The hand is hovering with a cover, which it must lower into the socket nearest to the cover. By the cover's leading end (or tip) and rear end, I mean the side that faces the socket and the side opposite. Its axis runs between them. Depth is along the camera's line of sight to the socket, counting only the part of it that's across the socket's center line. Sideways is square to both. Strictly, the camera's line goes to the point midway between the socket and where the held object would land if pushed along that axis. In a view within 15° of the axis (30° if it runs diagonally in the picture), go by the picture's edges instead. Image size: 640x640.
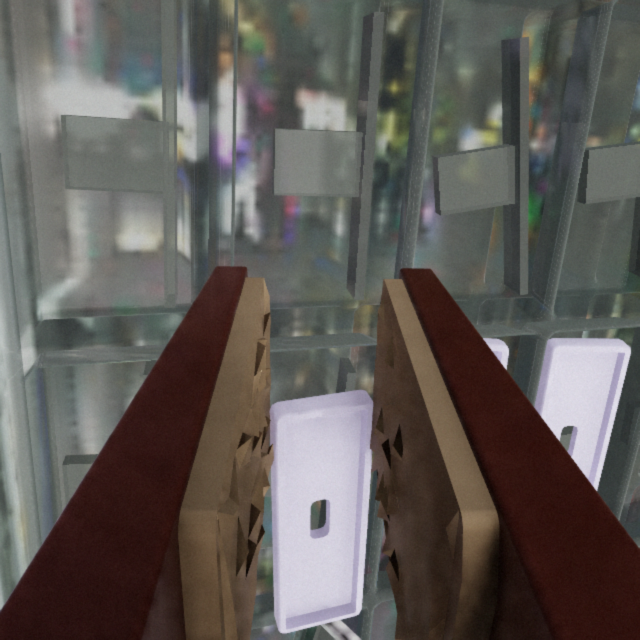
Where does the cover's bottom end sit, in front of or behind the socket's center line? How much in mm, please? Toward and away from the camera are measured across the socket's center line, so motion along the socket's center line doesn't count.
0.2 mm behind

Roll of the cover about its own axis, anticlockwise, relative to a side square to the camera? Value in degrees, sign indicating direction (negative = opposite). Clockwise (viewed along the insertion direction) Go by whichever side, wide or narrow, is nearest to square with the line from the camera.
-17

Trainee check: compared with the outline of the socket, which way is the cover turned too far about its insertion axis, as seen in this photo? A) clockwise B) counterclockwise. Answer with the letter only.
B

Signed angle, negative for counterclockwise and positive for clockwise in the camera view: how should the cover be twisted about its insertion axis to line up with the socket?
4°

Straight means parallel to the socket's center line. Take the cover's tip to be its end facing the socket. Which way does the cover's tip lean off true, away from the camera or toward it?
Toward

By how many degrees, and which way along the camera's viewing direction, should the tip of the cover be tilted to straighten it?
5° away from the camera

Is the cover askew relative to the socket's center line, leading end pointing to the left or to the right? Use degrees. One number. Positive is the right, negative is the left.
+4

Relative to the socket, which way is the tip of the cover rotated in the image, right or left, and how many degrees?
Right, 4 degrees
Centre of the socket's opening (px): (307, 490)
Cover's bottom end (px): (316, 510)
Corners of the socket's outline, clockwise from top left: (231, 355), (393, 344), (366, 595), (228, 624)
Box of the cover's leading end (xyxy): [268, 386, 367, 616]
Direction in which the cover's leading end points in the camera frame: [-0.28, -0.43, 0.86]
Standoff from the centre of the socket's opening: 4.3 mm
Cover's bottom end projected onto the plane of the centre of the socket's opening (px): (306, 491)
